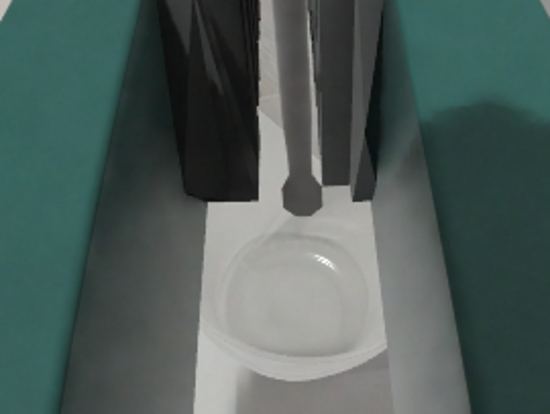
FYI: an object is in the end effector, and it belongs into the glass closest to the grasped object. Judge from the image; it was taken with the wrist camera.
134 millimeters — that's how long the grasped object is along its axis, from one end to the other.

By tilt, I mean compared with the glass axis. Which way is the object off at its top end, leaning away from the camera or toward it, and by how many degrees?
Away from the camera, 7°

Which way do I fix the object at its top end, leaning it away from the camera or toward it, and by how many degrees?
Toward the camera, 7°

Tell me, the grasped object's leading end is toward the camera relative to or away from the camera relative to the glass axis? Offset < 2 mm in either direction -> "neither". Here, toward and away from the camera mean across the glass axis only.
neither

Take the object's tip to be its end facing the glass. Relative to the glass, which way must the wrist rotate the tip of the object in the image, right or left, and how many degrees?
Left, 4 degrees

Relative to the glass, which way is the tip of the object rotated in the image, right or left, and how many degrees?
Right, 4 degrees
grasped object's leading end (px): (303, 215)
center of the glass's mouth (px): (308, 218)
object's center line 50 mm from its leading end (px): (294, 84)
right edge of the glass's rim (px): (453, 225)
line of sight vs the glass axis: 19°
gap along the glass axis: 2.2 mm
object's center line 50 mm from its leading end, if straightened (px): (312, 116)
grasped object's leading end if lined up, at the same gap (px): (308, 215)
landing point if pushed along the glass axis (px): (303, 218)
